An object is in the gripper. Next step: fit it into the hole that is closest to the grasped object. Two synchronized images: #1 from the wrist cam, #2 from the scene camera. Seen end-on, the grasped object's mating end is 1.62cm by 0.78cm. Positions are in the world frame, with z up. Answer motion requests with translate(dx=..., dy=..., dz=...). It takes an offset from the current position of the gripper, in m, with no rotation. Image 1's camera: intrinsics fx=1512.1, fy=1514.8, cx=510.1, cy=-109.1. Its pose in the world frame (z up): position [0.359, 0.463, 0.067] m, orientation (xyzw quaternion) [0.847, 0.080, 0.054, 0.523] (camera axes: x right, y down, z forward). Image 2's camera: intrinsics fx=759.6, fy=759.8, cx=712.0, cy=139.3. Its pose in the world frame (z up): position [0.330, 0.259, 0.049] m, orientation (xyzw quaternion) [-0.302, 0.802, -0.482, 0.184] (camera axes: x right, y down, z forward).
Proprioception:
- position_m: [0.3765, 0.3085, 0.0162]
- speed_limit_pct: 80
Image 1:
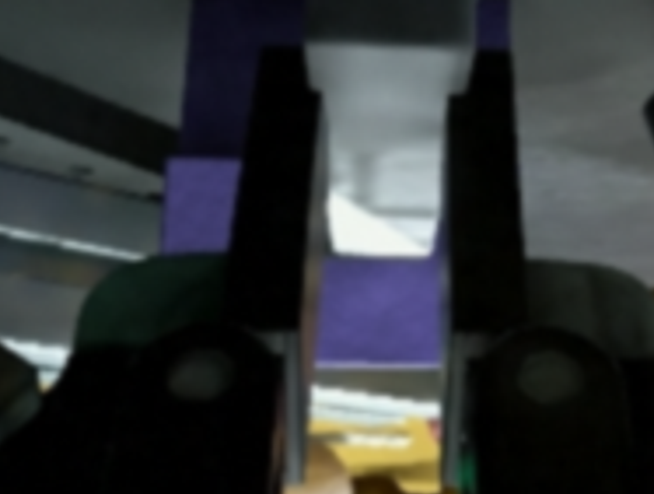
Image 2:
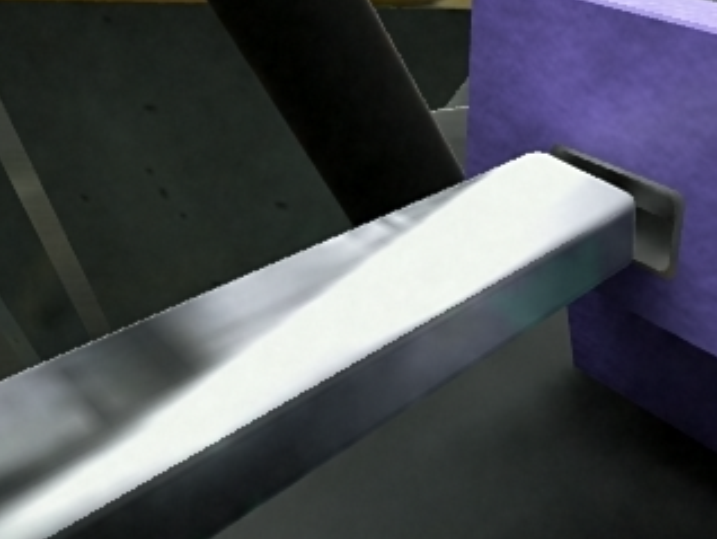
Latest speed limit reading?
80%
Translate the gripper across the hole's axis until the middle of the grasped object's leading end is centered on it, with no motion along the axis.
translate(dx=-0.0024, dy=-0.0001, dz=-0.0005)
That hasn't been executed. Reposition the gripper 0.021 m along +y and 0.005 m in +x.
translate(dx=0.0050, dy=0.0210, dz=0.0000)
